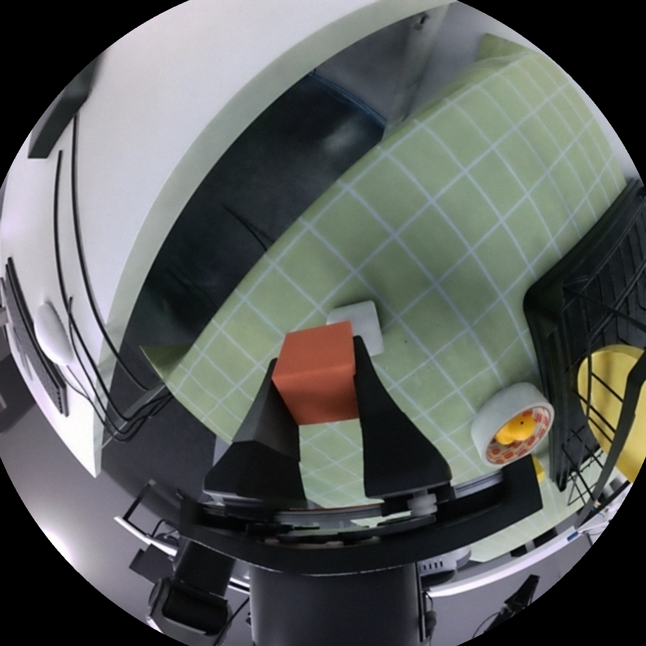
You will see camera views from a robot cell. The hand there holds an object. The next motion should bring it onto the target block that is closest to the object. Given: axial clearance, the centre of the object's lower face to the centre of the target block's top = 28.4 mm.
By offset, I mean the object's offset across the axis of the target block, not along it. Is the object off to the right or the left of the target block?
It's off to the left.
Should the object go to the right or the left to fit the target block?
It should go to the right.
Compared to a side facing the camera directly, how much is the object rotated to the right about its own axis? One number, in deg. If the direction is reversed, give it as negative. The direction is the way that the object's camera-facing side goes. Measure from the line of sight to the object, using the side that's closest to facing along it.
-18
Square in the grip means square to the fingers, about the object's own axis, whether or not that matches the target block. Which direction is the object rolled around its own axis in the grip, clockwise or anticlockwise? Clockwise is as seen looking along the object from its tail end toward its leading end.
Clockwise
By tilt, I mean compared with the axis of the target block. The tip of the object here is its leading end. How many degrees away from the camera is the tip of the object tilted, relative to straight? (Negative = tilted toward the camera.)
-9°
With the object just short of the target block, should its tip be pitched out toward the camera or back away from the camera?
Back away from the camera
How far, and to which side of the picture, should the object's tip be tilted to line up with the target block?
6° to the right
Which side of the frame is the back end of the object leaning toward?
Right
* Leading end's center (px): (325, 352)
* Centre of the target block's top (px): (355, 338)
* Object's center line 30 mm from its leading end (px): (322, 391)
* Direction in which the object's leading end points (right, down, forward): [0.05, -0.50, 0.86]
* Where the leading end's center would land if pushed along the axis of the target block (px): (331, 332)
